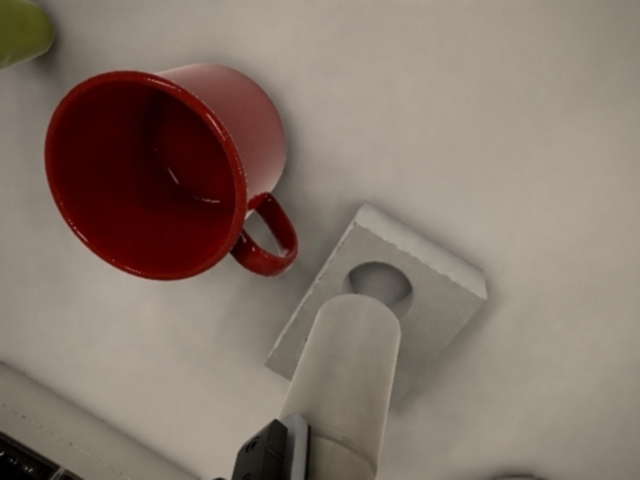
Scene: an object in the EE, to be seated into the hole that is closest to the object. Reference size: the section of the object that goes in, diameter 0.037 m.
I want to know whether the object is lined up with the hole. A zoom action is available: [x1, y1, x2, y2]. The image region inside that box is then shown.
[180, 100, 560, 480]
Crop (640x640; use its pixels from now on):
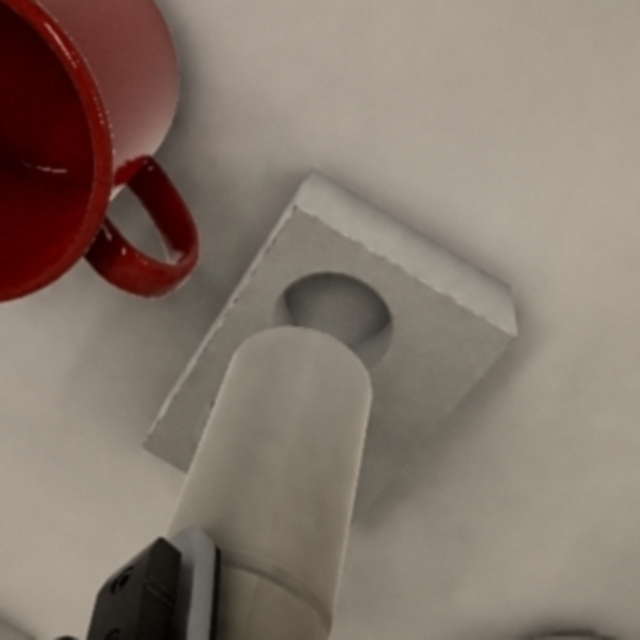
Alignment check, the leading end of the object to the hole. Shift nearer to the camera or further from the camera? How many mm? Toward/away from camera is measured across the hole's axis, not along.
Further, 9.9 mm
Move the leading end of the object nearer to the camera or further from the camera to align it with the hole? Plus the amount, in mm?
Further, 9.9 mm
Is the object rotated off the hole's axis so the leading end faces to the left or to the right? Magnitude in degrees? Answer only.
0.0°
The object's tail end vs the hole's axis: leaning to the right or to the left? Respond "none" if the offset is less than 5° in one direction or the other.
none
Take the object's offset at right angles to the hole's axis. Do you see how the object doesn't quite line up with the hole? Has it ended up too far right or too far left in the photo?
It's ended up too far left.
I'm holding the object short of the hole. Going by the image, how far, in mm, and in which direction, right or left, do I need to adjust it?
4.5 mm, right
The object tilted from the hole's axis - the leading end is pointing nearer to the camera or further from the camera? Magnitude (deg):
Nearer, 9.5°
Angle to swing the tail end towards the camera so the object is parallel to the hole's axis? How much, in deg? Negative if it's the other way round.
9.5
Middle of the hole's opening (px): (331, 326)
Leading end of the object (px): (301, 377)
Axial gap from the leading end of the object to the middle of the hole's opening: 45.7 mm
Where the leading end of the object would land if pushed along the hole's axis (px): (324, 295)
